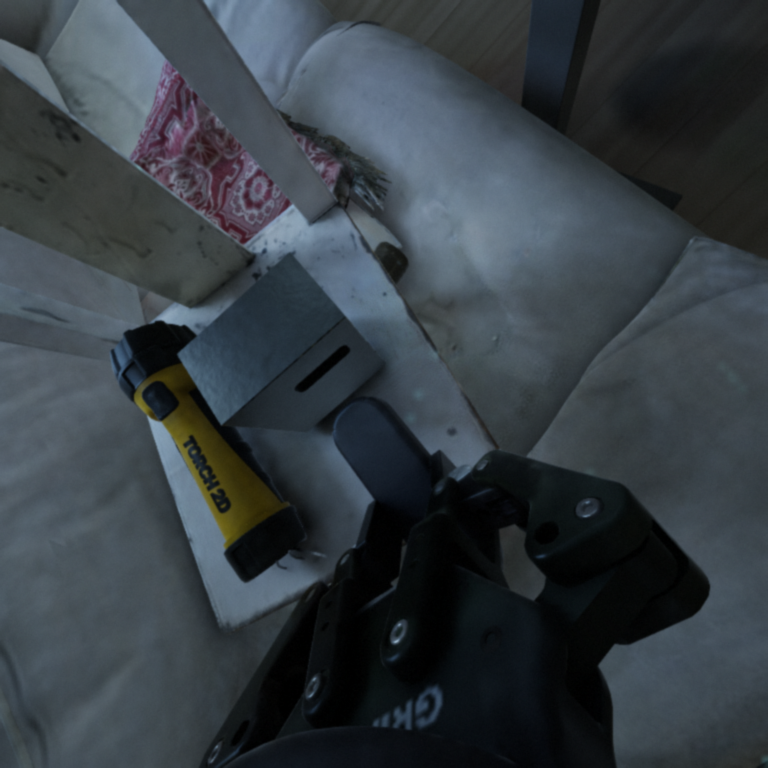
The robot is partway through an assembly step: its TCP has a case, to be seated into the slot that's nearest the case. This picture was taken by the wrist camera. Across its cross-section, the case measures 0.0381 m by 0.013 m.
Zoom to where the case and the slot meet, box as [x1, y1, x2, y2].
[170, 310, 450, 590]
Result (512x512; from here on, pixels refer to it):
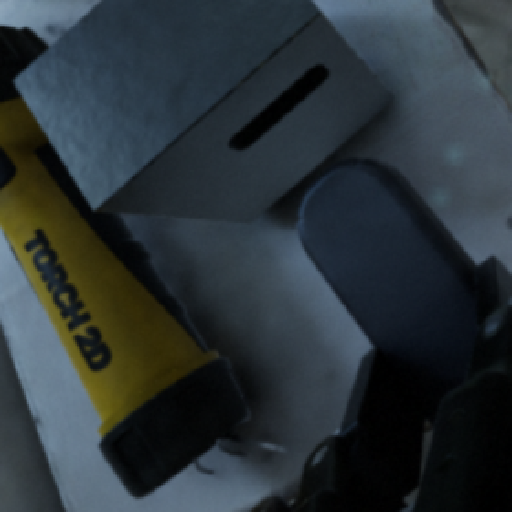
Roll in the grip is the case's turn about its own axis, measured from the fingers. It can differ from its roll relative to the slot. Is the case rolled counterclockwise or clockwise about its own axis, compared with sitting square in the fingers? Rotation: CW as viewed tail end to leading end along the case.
counterclockwise
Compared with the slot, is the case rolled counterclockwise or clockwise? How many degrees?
counterclockwise, 14 degrees
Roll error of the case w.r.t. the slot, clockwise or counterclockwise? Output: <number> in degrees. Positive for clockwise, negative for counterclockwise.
-14
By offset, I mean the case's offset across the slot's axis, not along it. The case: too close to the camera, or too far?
Too far
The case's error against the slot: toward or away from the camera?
Away
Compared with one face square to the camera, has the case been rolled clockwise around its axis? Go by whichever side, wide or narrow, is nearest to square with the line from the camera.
no
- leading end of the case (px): (323, 175)
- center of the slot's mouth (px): (279, 108)
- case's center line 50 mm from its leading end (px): (426, 309)
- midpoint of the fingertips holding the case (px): (450, 328)
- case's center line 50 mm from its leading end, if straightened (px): (426, 308)
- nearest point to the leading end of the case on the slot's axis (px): (326, 168)
